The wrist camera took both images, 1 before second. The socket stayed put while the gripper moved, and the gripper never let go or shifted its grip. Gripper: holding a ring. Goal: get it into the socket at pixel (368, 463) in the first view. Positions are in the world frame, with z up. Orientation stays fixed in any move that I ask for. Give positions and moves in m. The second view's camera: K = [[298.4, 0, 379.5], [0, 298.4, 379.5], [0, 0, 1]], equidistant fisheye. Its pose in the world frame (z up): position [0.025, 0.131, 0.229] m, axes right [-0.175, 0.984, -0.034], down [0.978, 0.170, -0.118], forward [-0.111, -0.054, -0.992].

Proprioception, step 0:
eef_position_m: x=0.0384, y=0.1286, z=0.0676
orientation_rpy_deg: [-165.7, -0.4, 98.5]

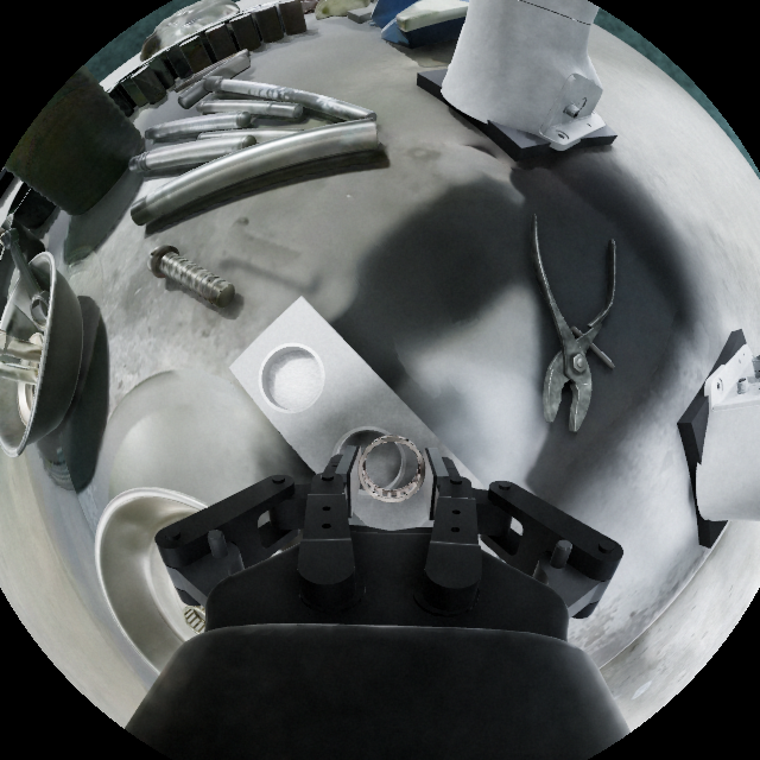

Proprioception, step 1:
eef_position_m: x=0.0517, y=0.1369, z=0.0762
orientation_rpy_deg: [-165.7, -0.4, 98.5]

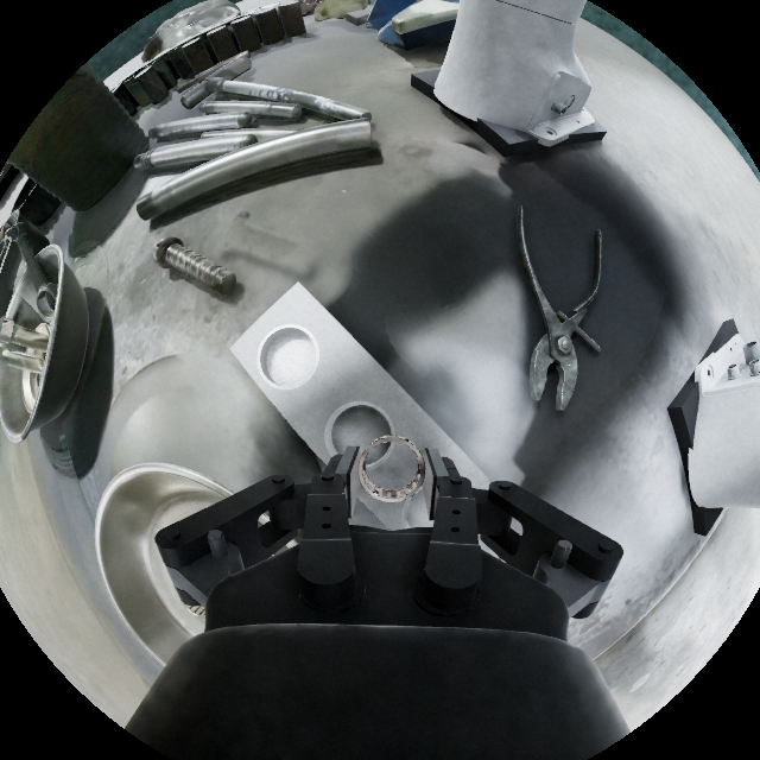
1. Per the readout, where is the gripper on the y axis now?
0.1369 m

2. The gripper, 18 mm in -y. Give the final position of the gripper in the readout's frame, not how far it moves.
x=0.0517, y=0.1189, z=0.0762

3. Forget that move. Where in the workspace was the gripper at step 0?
x=0.0384, y=0.1286, z=0.0676
